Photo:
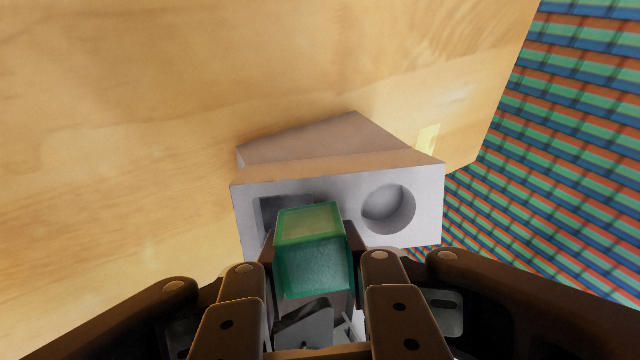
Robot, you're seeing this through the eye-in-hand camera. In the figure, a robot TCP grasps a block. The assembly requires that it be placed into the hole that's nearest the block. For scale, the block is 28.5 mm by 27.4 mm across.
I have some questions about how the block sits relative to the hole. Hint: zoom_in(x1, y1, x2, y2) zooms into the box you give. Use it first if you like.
zoom_in(140, 100, 350, 310)
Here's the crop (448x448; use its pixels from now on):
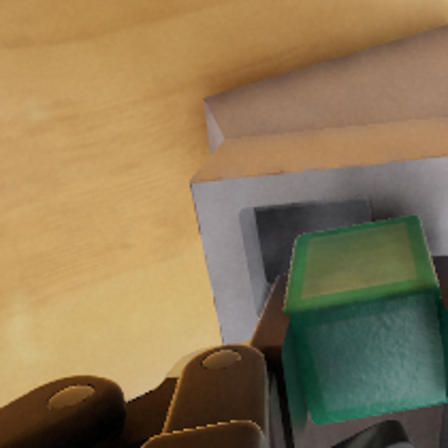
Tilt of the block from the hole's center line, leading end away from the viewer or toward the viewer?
toward
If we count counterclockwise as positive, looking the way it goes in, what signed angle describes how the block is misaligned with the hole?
4°
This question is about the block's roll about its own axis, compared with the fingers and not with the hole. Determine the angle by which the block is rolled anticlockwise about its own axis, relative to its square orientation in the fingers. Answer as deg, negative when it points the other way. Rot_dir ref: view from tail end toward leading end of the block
5
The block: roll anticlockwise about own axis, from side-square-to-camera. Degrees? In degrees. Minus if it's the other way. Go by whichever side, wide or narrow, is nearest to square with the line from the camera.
6
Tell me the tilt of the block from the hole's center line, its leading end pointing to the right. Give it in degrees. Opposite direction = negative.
0
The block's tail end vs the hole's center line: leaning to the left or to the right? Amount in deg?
0°
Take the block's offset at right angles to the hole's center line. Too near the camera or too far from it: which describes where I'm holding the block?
Too far from it.
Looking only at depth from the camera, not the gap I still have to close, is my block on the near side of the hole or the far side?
It's on the far side.
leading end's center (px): (366, 274)
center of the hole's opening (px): (311, 258)
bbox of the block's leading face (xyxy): [293, 211, 434, 331]
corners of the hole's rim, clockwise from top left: (237, 208), (368, 194), (380, 305), (257, 319)
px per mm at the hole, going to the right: 4.3
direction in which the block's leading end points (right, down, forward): [-0.07, -0.37, 0.93]
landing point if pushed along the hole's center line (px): (366, 267)
